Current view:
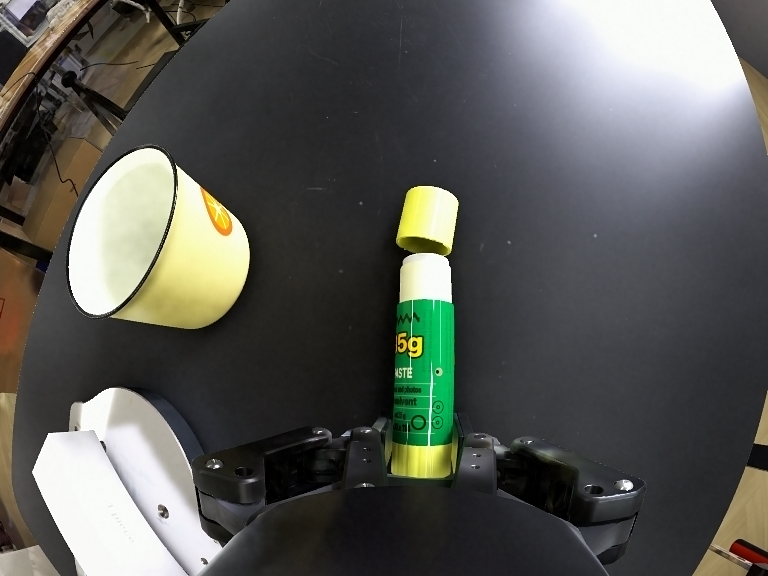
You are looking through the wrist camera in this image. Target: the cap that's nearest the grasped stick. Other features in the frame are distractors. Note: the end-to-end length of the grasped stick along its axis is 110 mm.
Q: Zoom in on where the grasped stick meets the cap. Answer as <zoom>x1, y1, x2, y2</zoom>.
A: <zoom>300, 180, 560, 440</zoom>
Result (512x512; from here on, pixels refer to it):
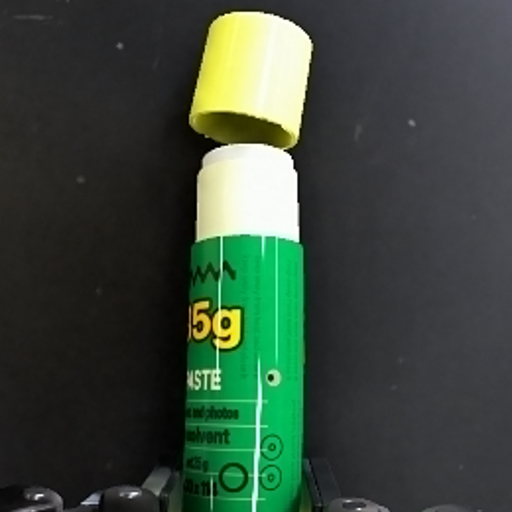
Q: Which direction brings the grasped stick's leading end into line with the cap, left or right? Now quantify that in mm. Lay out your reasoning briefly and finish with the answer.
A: Leading end at [247, 160], cap at [242, 132]
Gap along the axis ≈ 6.7 mm
Pushed straight in, it lands at [251, 137]
Its miss has a component of 9.9 px right
Scale that way ≈ 3.63 px/mm
Offset = 9.9 / 3.63 = 2.7 mm
Final answer: 2.7 mm left
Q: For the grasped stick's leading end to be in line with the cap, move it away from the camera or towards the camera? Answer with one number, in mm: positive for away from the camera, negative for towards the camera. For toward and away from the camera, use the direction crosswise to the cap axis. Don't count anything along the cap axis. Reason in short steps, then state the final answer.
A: Leading end at [247, 160], cap at [242, 132]
Gap along the axis ≈ 6.7 mm
Pushed straight in, it lands at [251, 137]
Its miss has a component of 3.7 px away from the camera
Scale that way ≈ 1.16 px/mm
Offset = 3.7 / 1.16 = 3.2 mm
Final answer: -3.2
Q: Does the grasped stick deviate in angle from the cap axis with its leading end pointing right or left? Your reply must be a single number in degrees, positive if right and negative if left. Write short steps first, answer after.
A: Leading end at [247, 160]
50 mm back along its center line: [245, 343]
If it were straight, that would be at [210, 340]
The difference has a component of 34.6 px right
At about 3.86 px/mm, that's 34.6 / 3.86 = 9.0 mm
Its tail end leans asin(9.0 / 50) = 10° that way, so its leading end points left
Final answer: -10
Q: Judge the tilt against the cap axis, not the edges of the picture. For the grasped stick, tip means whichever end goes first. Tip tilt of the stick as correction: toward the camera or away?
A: As correction, the tip should be tilted 6° toward the camera.
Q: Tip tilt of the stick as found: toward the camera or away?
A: As found, the tip is tilted 6° away from the camera.
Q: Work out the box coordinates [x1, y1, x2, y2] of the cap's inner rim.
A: [193, 112, 292, 149]
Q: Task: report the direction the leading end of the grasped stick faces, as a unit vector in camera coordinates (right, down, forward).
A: [0.04, -0.95, 0.30]
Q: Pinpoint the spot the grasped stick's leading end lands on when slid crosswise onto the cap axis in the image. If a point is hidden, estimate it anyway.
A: [238, 155]
